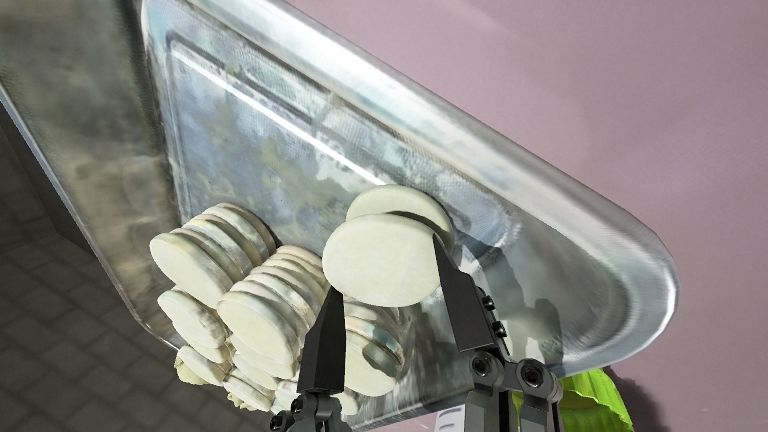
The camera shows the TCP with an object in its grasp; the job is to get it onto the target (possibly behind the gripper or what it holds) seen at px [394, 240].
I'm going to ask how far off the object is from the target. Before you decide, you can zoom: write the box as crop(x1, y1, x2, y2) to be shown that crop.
crop(260, 130, 490, 360)
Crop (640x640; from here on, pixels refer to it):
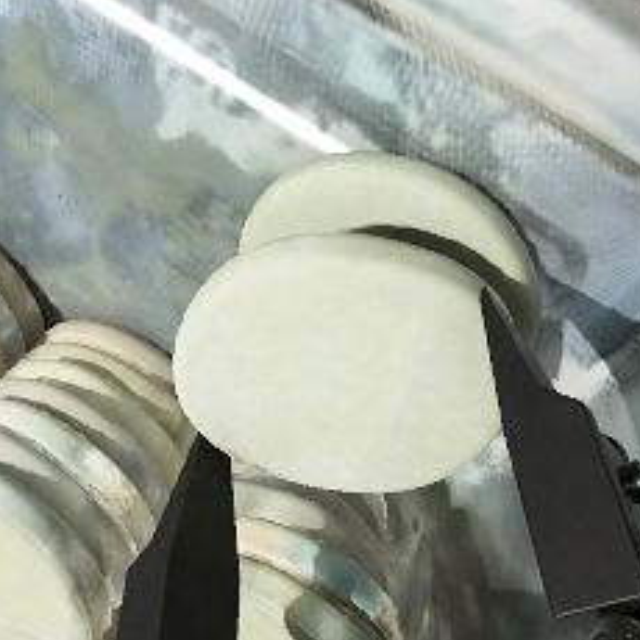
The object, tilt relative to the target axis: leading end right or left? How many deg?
Left, 15°
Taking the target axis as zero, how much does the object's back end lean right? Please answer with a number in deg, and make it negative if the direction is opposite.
15
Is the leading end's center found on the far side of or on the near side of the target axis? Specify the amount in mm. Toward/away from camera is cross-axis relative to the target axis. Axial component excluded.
Far side, 5.4 mm
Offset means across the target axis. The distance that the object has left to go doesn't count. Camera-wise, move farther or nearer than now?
Nearer
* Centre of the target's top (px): (372, 308)
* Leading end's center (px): (346, 363)
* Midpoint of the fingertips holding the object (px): (337, 349)
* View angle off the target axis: 41°
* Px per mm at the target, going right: 4.2
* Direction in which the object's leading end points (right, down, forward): [0.06, -0.55, 0.83]
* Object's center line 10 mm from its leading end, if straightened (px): (331, 394)
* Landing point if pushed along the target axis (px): (366, 323)
